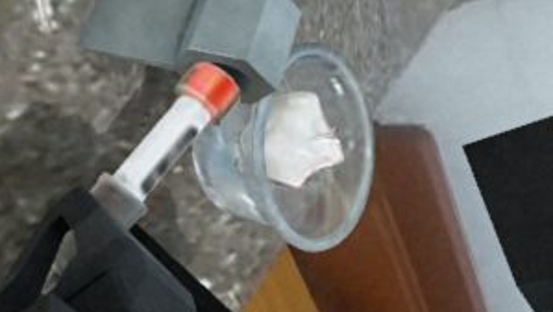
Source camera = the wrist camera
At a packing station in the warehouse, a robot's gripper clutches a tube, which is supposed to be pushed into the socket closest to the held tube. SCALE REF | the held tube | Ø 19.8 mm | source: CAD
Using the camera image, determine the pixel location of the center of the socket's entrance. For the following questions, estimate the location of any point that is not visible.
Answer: [222, 78]

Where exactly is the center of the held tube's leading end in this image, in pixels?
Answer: [219, 79]

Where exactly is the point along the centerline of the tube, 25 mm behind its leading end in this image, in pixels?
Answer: [174, 132]

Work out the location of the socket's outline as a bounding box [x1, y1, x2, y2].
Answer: [192, 61, 253, 94]

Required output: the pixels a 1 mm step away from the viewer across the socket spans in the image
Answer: 1.2

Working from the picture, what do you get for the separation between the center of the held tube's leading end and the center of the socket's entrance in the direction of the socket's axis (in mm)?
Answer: 4.1

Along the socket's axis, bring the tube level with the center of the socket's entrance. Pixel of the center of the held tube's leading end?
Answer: [222, 69]

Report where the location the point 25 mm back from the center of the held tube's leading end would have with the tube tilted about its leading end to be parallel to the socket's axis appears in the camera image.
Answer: [196, 143]

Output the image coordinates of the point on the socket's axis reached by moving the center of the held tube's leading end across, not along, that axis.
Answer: [218, 88]

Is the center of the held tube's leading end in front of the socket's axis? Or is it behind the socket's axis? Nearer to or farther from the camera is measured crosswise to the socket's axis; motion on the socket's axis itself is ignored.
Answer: In front

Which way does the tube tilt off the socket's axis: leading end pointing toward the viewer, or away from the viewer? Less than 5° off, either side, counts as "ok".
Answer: ok

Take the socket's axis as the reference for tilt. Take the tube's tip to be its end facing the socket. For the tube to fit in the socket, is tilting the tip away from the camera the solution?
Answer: Yes
